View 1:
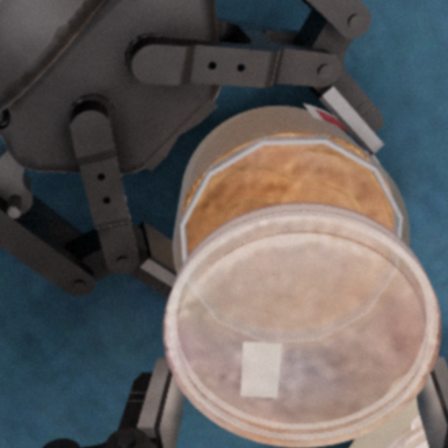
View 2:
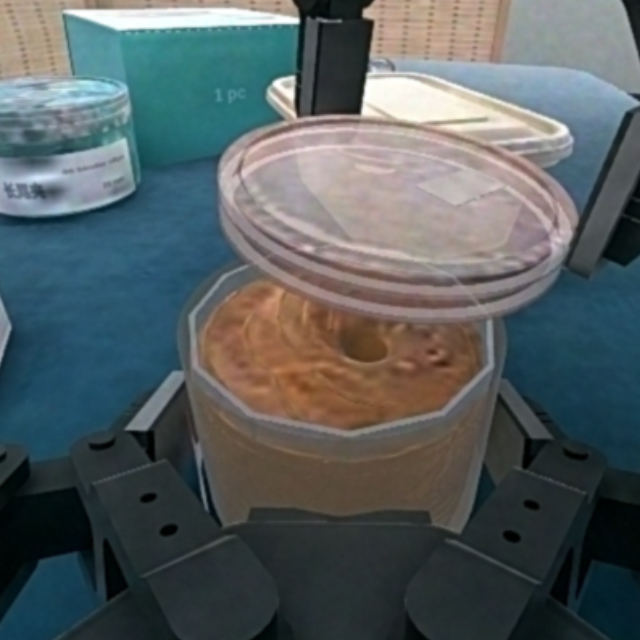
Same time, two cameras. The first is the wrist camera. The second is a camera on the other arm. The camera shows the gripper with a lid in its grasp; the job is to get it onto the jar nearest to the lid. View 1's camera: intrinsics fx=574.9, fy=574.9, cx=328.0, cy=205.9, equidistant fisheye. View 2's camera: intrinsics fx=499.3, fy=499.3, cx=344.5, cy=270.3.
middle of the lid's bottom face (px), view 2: [390, 214]
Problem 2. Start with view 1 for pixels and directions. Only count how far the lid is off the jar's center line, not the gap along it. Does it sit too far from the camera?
Yes.
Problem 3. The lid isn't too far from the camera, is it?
Yes, it is.
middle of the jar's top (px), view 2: [342, 315]
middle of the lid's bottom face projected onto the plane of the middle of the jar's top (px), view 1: [293, 293]
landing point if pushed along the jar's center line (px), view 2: [384, 290]
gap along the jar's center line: 24 mm
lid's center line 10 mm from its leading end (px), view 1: [302, 345]
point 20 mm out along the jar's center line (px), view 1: [301, 275]
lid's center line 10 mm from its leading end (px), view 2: [397, 178]
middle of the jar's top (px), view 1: [293, 249]
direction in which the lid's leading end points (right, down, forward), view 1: [-0.06, -0.35, 0.93]
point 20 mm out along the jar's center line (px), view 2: [344, 248]
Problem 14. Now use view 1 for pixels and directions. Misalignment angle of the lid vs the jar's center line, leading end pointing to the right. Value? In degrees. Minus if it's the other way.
6
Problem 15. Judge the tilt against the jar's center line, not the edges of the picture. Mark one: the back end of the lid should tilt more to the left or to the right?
right
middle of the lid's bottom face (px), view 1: [302, 327]
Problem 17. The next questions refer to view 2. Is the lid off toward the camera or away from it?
away
